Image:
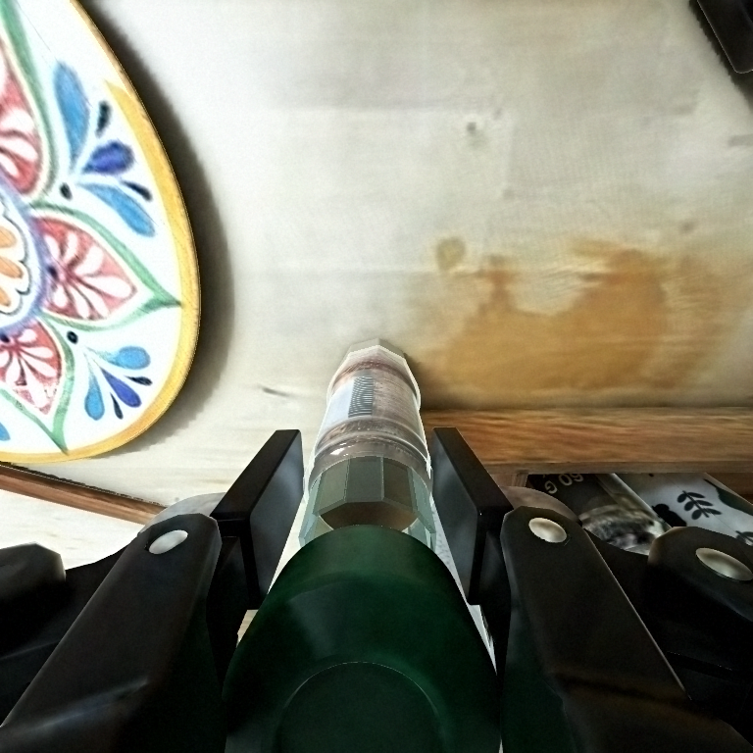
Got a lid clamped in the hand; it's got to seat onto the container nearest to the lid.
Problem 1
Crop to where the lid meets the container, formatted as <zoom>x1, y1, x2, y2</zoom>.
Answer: <zoom>160, 360, 530, 730</zoom>
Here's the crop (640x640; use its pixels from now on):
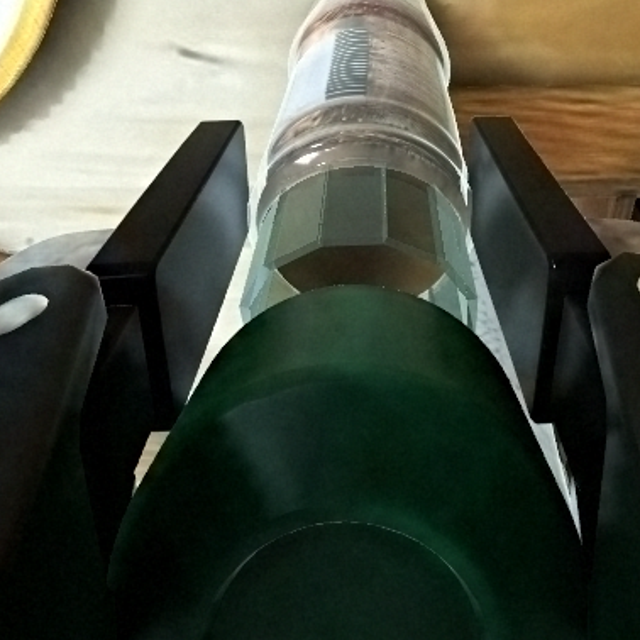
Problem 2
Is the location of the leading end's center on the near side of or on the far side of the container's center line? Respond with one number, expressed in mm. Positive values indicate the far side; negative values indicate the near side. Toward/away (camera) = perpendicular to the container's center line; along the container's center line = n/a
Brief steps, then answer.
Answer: Leading end at (355, 458), container at (359, 323)
Gap along the axis ≈ 16.1 mm
Pushed straight on, it lands at (358, 323)
Its miss has a component of 0.1 px to the far side
Scale that way ≈ 4.62 px/mm
Offset = 0.1 / 4.62 = 0.0 mm
So: 0.0
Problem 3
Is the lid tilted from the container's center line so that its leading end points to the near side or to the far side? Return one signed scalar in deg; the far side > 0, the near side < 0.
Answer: 26
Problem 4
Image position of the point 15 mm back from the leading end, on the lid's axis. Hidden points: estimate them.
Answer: (347, 608)
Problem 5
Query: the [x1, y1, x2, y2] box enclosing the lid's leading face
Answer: [182, 282, 528, 636]
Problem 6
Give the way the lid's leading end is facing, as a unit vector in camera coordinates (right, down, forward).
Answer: [0.00, 0.02, 1.00]
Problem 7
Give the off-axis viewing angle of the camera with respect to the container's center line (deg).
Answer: 55°
